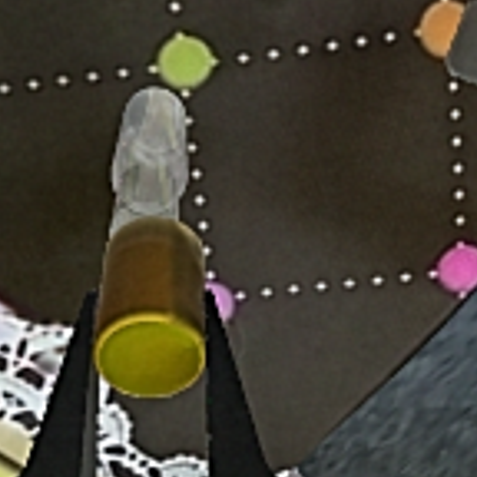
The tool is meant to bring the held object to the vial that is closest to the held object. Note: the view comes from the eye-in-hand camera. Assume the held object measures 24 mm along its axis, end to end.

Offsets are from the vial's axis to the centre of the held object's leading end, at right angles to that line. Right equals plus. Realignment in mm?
-2.0 mm
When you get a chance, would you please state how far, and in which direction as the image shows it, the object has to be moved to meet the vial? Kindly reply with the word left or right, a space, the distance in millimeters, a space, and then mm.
left 2.0 mm
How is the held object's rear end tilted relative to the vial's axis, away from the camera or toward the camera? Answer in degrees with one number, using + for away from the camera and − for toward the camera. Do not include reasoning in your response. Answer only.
12
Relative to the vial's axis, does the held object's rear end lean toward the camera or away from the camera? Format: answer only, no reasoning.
away
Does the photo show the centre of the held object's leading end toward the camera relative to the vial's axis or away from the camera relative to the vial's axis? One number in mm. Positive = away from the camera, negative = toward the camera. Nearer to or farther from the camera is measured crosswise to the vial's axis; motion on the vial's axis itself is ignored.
-0.5
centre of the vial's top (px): (144, 233)
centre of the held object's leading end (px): (154, 256)
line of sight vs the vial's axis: 25 deg
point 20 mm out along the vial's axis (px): (140, 286)
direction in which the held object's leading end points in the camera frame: [0.00, -0.49, 0.87]
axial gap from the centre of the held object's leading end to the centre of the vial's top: 10.3 mm
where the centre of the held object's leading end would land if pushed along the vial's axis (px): (155, 231)
